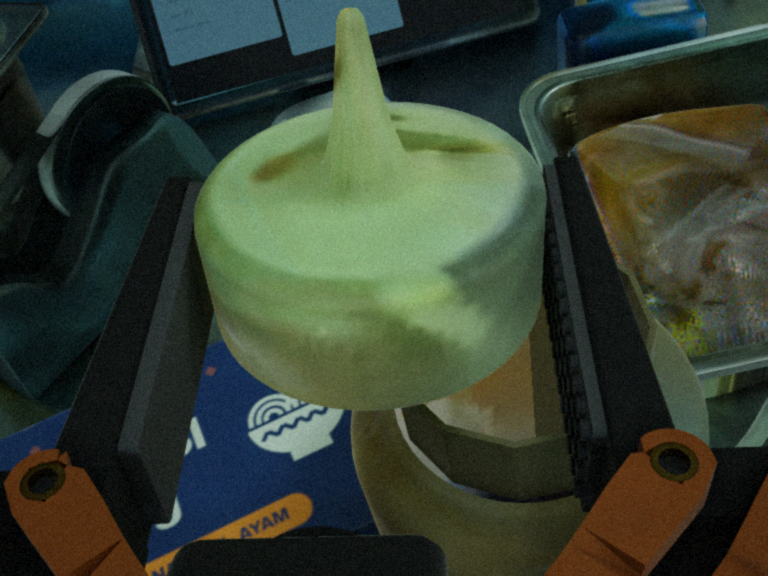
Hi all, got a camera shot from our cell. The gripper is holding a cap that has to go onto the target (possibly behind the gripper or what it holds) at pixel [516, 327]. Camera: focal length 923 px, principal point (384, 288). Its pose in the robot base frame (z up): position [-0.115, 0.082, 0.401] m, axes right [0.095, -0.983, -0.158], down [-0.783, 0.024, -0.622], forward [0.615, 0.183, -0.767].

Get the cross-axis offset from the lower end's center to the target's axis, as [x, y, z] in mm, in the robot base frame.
[5.0, -26.5, 0.0]
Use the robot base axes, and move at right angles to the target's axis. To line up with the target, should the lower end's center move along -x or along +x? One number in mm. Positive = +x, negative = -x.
5.0
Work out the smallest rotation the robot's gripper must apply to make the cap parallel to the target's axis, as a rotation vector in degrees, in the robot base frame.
[-4, -11, 0]
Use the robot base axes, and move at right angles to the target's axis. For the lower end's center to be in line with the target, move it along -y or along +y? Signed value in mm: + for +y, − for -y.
-26.5
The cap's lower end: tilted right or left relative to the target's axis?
left
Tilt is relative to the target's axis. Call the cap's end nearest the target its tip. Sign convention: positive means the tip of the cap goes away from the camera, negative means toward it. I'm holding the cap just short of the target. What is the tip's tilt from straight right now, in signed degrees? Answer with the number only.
-10
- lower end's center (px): (378, 292)
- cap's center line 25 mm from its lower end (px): (368, 189)
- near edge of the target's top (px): (543, 445)
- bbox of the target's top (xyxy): [383, 227, 655, 447]
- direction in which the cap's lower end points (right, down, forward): [0.07, 0.76, 0.65]
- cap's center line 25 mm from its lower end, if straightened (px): (356, 206)
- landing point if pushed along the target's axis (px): (393, 348)
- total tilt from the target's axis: 11 deg
